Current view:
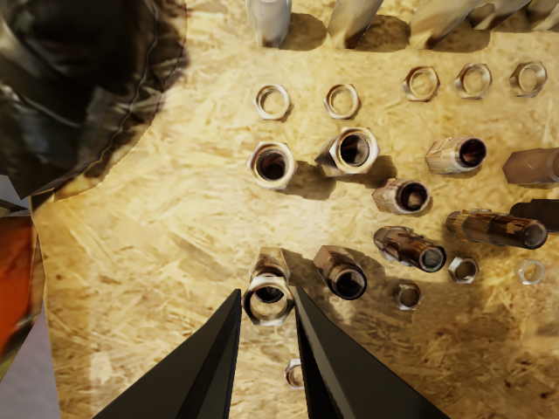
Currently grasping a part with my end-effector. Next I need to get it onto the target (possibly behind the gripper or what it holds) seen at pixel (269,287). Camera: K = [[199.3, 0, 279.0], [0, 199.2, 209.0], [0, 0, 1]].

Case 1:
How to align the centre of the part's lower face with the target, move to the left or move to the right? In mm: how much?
Right, 0.2 mm
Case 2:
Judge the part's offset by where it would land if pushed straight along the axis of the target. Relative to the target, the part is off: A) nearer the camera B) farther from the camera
A
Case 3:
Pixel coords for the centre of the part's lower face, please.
[268, 299]
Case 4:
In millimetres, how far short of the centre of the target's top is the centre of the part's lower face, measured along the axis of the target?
16.4 mm
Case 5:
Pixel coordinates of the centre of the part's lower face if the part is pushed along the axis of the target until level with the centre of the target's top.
[268, 284]
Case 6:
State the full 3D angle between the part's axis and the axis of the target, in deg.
3 deg
